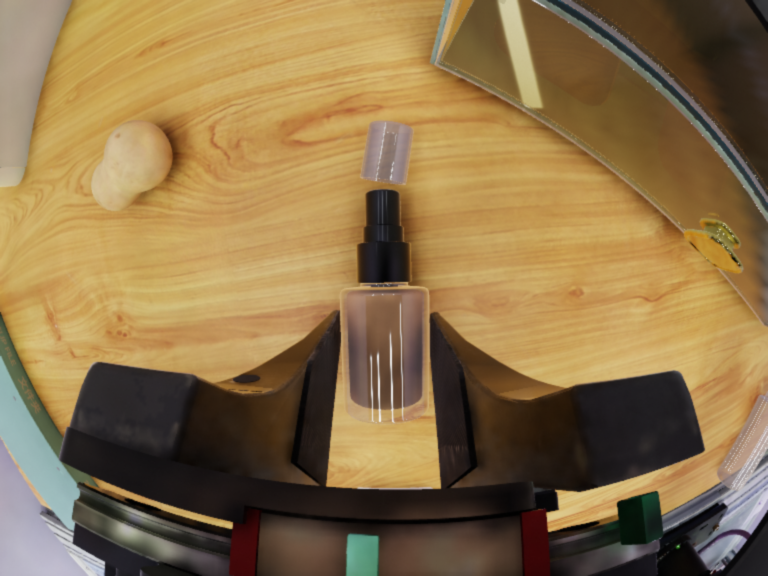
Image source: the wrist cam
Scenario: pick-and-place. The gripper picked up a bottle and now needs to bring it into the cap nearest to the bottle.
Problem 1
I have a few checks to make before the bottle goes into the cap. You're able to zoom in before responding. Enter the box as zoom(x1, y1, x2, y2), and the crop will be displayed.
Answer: zoom(260, 140, 450, 330)
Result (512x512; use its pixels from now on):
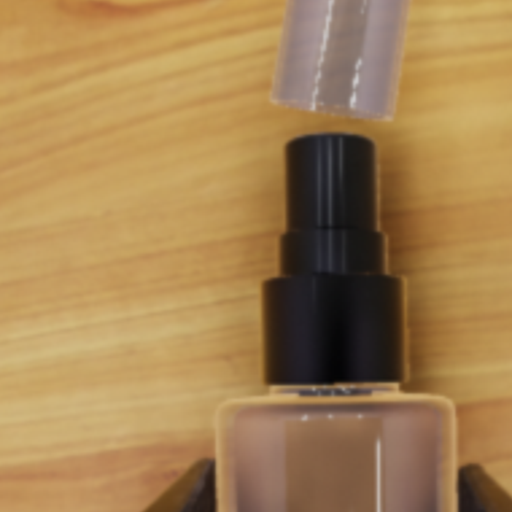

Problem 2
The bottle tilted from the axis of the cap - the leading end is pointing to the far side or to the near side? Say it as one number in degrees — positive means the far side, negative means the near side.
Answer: 12

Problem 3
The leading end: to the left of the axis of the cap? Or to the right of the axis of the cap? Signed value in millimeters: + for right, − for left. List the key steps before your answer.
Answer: Leading end at (330, 142), cap at (331, 110)
Gap along the axis ≈ 5.1 mm
Pushed straight in, it lands at (335, 110)
Its miss has a component of 4.0 px right
Scale that way ≈ 6.45 px/mm
Offset = 4.0 / 6.45 = 0.6 mm
Final answer: 0.6

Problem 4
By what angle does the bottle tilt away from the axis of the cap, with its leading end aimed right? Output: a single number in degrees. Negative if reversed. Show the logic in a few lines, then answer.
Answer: Leading end at (330, 142)
50 mm back along its center line: (336, 464)
If it were straight, that would be at (284, 449)
The difference has a component of 51.4 px right
At about 6.29 px/mm, that's 51.4 / 6.29 = 8.2 mm
Its back end leans asin(8.2 / 50) = 9° that way, so its leading end points left
Final answer: -9

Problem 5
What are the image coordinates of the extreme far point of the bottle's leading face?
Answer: (330, 153)

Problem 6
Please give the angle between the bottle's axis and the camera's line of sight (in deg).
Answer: 76

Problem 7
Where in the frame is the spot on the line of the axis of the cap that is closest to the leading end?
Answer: (326, 142)
